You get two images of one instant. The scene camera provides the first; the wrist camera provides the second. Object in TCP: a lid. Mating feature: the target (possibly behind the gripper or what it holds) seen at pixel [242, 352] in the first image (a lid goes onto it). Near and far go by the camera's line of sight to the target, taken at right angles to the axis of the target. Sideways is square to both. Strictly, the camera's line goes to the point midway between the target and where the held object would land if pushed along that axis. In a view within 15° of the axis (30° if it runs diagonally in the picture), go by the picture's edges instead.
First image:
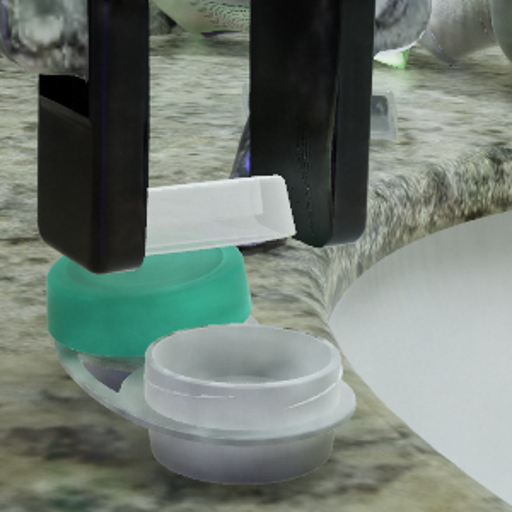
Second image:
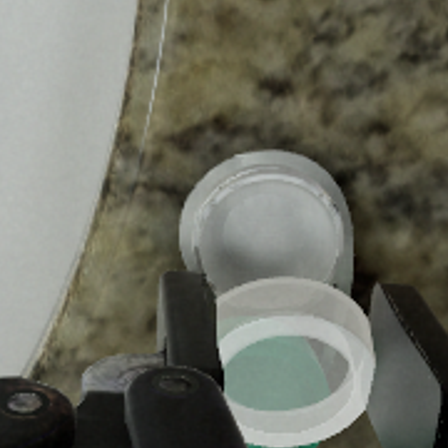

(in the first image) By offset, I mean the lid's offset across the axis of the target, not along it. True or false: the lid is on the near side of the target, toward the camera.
False

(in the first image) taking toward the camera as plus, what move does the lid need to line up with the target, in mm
+11.8 mm

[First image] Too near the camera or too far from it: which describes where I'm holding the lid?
Too far from it.

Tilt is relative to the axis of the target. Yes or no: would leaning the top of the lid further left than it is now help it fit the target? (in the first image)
no

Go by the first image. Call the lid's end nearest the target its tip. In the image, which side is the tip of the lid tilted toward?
Right

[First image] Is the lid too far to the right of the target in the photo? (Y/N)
N

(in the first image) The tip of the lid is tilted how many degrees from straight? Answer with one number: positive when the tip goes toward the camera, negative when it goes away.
+13°

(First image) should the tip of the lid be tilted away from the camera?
yes

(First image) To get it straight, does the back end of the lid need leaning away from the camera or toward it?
Toward the camera
